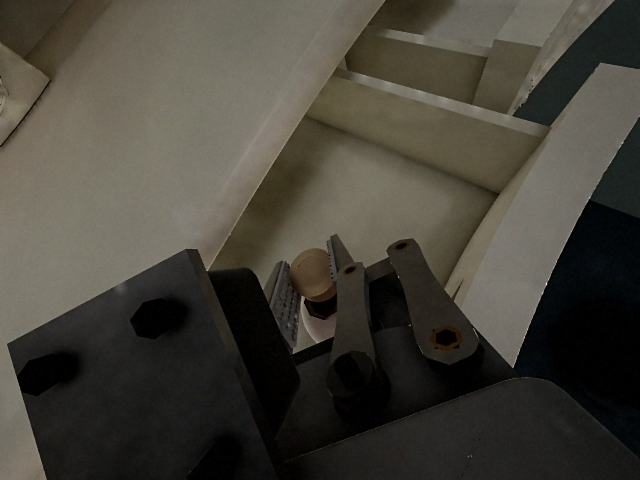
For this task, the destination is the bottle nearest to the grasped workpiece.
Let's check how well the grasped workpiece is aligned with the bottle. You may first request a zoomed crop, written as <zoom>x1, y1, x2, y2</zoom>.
<zoom>250, 220, 390, 360</zoom>
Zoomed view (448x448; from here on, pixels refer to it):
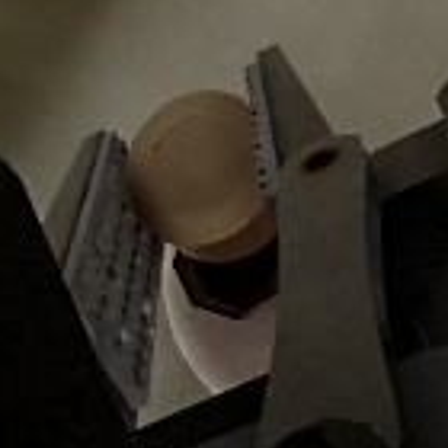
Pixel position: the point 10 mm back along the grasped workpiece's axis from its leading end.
(205, 171)
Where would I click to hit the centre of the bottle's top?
(228, 256)
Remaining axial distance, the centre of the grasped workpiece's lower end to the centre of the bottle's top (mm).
8 mm
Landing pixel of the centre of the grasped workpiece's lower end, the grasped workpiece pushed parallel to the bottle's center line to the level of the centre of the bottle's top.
(235, 192)
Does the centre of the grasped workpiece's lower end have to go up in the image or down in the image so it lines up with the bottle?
Down
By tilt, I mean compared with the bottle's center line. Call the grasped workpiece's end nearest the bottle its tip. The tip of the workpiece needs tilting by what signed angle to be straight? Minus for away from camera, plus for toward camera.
-5°
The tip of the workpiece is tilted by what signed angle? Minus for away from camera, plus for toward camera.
+5°
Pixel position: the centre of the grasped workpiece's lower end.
(224, 186)
